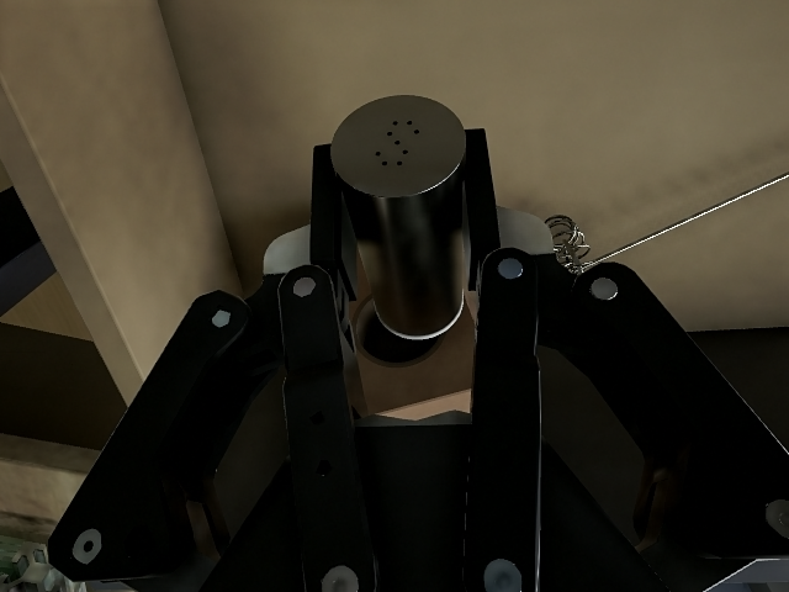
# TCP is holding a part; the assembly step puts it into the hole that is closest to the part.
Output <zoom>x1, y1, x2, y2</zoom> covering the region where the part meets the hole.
<zoom>210, 70, 590, 450</zoom>
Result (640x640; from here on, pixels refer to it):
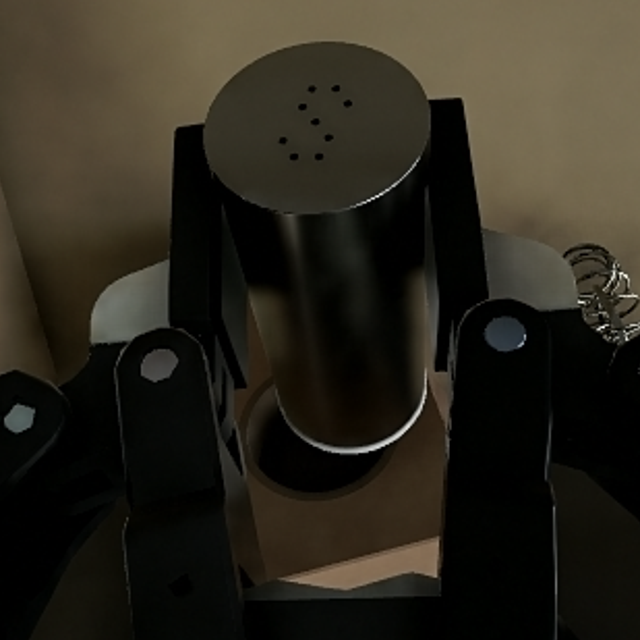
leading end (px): [351, 385]
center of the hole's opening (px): [318, 427]
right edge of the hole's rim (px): [388, 413]
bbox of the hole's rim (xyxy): [246, 367, 390, 492]
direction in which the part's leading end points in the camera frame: [0.11, 0.46, 0.88]
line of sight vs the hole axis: 31 degrees
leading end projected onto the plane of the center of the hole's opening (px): [356, 422]
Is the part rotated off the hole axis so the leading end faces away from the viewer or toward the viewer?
away
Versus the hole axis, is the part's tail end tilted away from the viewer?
no
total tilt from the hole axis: 6 degrees
